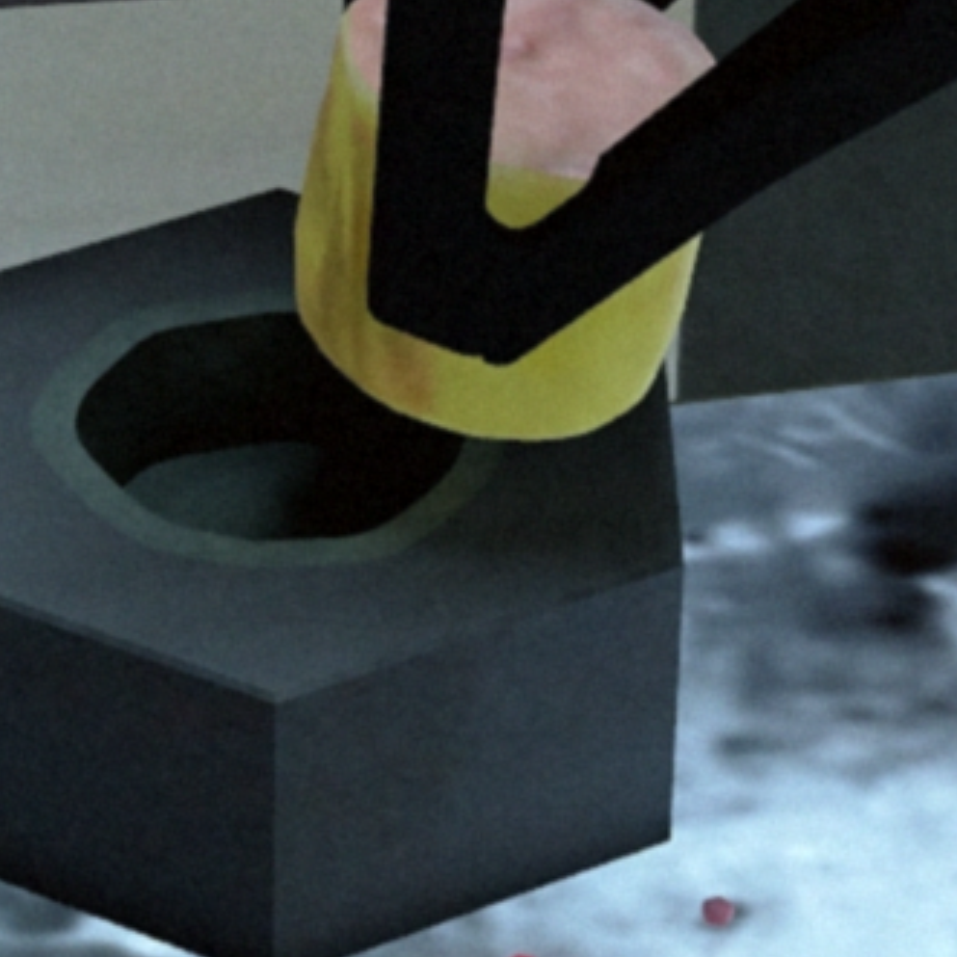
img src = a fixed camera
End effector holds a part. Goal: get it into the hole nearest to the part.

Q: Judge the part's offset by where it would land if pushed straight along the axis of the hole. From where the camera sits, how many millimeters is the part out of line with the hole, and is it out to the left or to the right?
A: 19.0 mm, to the right

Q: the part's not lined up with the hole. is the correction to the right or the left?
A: to the left

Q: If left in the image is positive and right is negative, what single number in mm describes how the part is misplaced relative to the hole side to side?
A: -19.0 mm

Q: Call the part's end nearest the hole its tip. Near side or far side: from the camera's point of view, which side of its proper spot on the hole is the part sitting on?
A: Near side

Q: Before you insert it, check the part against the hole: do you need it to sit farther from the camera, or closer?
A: Farther

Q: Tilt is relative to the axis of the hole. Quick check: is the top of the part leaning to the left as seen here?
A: No.

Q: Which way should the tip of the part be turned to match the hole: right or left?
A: Right

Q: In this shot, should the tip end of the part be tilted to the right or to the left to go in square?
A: It should be tilted to the right.
